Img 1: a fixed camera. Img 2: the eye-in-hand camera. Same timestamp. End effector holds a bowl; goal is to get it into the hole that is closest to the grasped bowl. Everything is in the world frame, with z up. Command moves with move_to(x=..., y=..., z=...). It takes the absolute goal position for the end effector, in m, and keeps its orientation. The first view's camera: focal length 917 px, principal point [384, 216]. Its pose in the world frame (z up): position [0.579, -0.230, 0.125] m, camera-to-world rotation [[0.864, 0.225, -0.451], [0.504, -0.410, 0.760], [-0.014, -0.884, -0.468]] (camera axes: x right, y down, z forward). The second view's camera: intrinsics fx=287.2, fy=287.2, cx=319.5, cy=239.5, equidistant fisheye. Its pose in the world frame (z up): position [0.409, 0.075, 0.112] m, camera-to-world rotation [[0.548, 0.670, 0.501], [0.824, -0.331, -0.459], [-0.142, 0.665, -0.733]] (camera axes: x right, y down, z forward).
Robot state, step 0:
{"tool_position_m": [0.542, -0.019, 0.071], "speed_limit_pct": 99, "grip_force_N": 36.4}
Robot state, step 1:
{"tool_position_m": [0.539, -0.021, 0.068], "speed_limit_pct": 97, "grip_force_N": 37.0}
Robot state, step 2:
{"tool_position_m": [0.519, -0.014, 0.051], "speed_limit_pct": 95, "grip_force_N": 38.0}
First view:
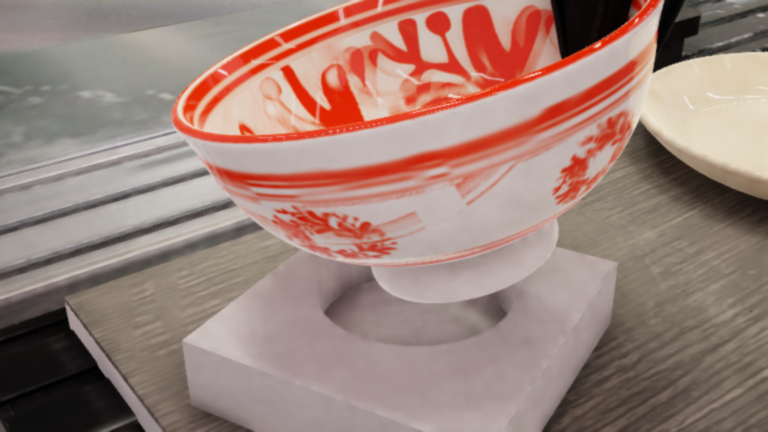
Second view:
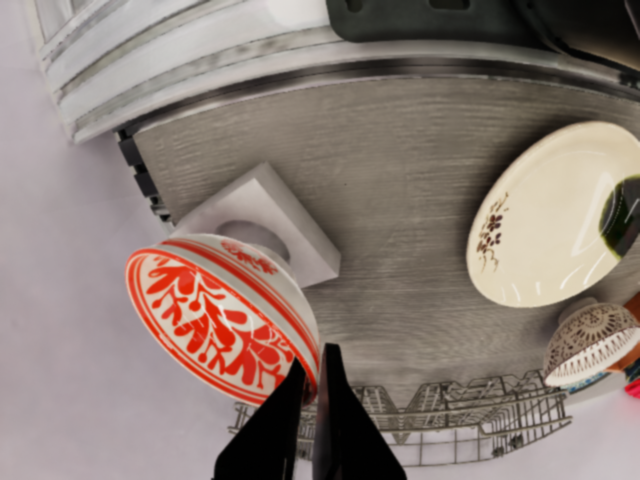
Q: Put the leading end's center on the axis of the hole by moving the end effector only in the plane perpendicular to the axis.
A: move_to(x=0.507, y=-0.019, z=0.051)
